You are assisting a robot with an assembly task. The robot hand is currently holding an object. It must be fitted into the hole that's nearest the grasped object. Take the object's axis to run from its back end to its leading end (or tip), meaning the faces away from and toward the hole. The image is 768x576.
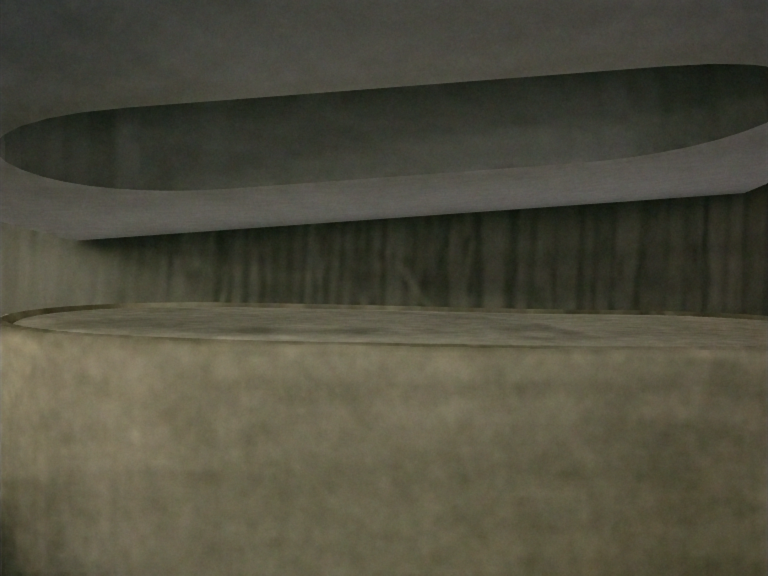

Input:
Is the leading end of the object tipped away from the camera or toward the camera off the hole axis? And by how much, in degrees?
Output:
Toward, 6 degrees
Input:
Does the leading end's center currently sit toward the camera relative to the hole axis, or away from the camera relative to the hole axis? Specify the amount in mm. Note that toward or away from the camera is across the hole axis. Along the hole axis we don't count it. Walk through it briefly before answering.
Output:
Leading end at (430, 317), hole at (398, 141)
Gap along the axis ≈ 17.2 mm
Pushed straight in, it lands at (416, 119)
Its miss has a component of 20.5 px toward the camera
Scale that way ≈ 2.75 px/mm
Offset = 20.5 / 2.75 = 7.5 mm
=> Toward, 7.5 mm
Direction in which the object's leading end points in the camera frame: [0.01, -1.00, -0.05]
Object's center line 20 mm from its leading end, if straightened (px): (446, 553)
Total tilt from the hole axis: 8 degrees
